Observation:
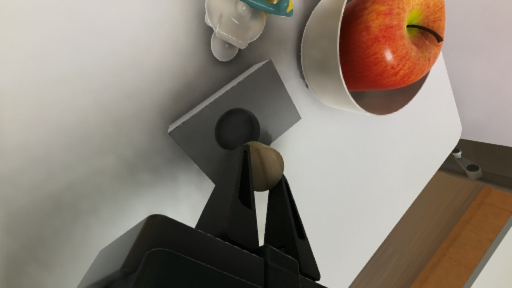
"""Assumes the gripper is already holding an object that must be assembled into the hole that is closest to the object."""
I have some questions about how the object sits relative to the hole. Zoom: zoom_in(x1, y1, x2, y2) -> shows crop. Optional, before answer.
zoom_in(160, 80, 320, 240)
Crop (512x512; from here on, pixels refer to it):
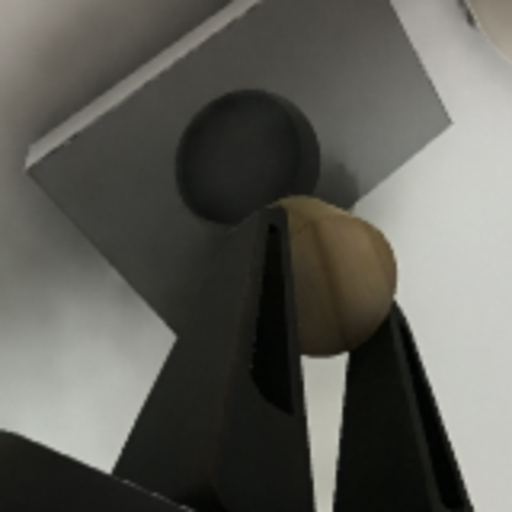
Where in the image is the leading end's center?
[294, 259]
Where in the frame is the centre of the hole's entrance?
[251, 166]
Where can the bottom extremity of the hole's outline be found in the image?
[253, 238]
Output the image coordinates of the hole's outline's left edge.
[175, 172]
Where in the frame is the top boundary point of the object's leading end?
[293, 196]
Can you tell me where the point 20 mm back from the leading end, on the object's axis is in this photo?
[331, 286]
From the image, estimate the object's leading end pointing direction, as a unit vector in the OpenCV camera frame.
[-0.40, -0.20, 0.89]
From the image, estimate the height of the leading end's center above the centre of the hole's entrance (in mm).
1.3 mm
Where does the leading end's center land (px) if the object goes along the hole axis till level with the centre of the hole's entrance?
[293, 257]
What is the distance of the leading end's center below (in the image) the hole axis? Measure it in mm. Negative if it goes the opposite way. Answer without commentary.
+23.4
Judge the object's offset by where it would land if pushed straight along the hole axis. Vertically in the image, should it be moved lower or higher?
Higher
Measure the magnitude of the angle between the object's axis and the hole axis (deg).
3°
